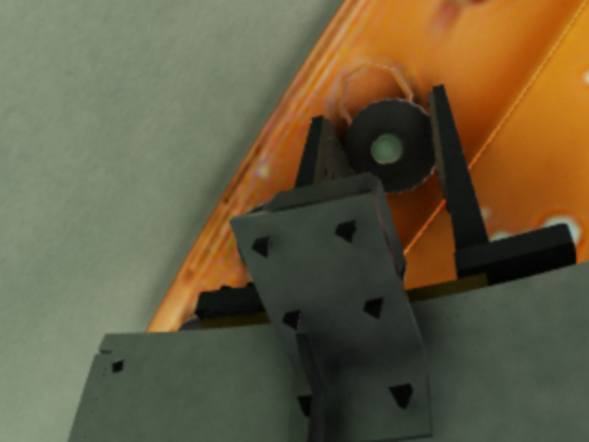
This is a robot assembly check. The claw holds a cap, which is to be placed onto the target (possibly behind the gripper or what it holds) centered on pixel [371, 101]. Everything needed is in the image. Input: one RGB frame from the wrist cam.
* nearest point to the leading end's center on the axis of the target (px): [369, 102]
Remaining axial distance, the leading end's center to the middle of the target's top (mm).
Can't tell exactly at this size: probably 0 to 11 mm. A closer look would settle it.
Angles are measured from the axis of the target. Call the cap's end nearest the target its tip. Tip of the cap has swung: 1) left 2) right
1
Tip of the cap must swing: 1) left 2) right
2
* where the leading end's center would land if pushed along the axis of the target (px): [396, 143]
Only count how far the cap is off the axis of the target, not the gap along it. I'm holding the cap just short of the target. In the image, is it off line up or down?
down
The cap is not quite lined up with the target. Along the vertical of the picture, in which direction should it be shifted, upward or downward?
Upward
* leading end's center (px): [394, 144]
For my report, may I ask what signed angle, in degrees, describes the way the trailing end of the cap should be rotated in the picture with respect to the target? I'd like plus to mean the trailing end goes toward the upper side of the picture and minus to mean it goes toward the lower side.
-3°
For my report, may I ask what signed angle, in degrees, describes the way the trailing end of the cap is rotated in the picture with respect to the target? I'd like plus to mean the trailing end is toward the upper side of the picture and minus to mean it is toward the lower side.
+3°
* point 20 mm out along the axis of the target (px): [356, 104]
